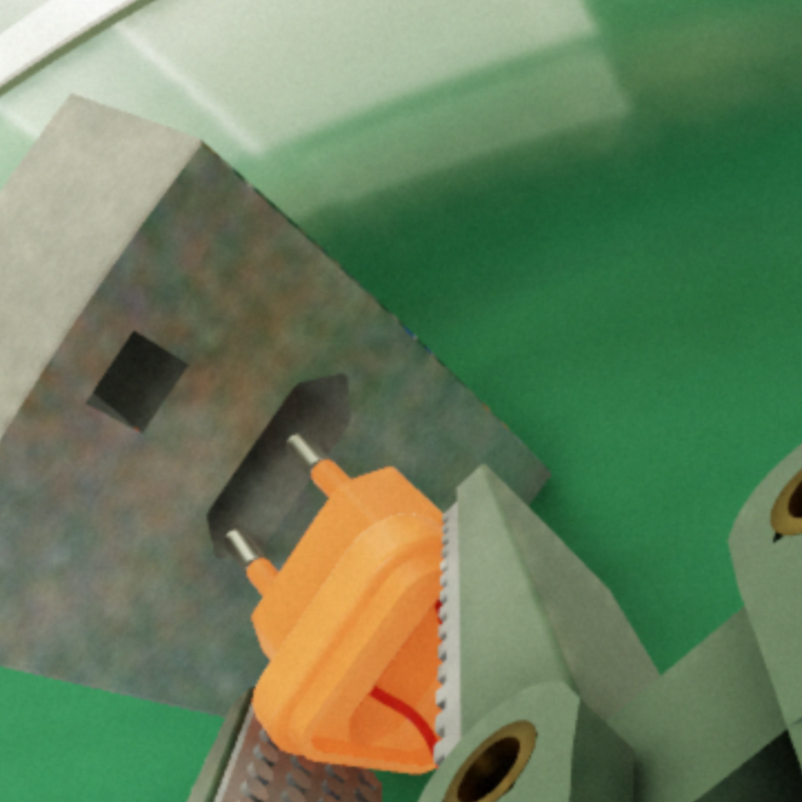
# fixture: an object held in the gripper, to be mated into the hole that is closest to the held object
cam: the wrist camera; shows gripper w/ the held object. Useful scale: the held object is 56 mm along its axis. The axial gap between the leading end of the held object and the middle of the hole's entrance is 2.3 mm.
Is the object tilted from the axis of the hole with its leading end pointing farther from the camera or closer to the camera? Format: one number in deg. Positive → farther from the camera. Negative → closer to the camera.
7
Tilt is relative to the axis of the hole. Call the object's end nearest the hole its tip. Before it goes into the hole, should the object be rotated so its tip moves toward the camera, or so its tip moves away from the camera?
It should be rotated so its tip moves toward the camera.
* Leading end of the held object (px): (262, 489)
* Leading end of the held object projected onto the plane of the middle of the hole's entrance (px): (254, 482)
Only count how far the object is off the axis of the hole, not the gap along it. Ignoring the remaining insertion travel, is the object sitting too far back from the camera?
No.
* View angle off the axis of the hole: 49°
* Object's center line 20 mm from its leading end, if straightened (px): (347, 557)
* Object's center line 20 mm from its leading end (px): (327, 562)
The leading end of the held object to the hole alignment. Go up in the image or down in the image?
Up
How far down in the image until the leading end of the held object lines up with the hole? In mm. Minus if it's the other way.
-4.5
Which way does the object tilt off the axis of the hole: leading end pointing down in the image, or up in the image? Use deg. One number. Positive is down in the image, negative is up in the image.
-7
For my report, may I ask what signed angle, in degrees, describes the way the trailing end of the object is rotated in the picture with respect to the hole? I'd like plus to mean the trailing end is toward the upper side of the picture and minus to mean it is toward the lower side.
-7°
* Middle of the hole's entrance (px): (280, 466)
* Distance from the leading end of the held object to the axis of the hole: 5.1 mm
